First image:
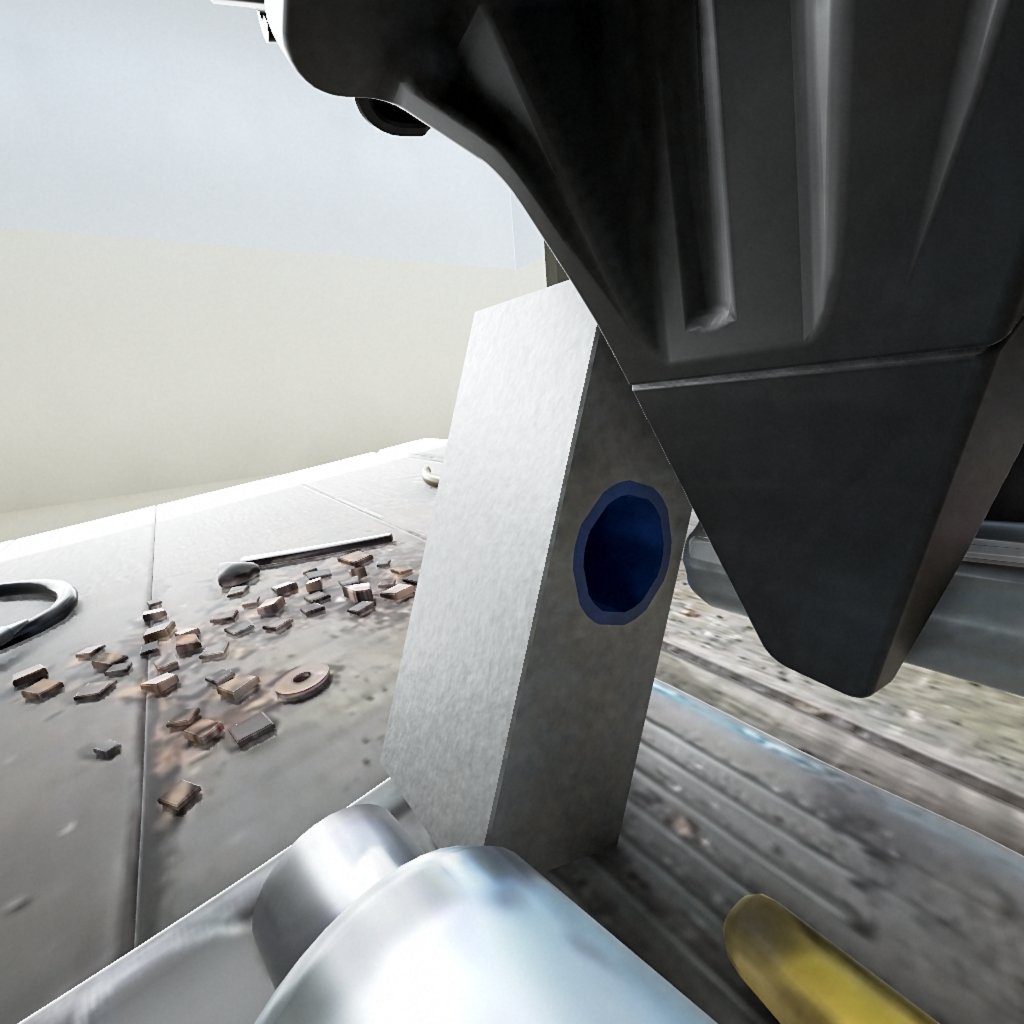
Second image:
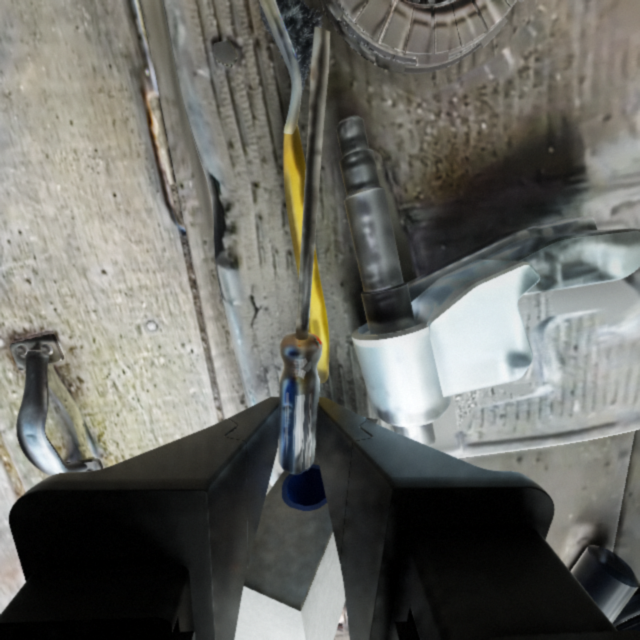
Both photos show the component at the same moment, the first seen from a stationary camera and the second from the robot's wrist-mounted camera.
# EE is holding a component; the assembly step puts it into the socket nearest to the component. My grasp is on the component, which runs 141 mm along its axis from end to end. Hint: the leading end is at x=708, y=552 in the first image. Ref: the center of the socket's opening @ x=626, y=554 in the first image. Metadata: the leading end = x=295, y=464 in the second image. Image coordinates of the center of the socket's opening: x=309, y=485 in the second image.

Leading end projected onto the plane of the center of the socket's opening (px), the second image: x=299, y=489
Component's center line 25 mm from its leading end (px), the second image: x=298, y=413
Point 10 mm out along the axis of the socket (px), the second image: x=306, y=465
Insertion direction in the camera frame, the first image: [-0.58, -0.14, 0.80]
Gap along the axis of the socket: 13 mm
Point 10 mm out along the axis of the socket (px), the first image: x=677, y=568

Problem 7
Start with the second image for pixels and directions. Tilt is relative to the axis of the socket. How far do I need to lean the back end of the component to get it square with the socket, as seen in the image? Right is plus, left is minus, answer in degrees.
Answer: -9°

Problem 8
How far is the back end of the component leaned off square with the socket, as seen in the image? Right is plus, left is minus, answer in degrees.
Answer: 9°
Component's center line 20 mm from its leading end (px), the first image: x=842, y=580
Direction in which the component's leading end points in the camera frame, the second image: [-0.07, 0.94, 0.35]
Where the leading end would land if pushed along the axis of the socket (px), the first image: x=642, y=537

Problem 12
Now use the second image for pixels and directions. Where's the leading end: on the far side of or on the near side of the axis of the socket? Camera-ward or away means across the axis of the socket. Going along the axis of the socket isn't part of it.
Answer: Near side

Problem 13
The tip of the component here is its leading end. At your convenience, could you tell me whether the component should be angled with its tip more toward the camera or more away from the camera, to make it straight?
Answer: Toward

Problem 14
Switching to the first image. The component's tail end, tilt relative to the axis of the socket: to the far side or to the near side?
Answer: Near side

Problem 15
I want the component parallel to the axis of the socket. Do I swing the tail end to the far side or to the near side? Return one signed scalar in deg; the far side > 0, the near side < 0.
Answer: 12
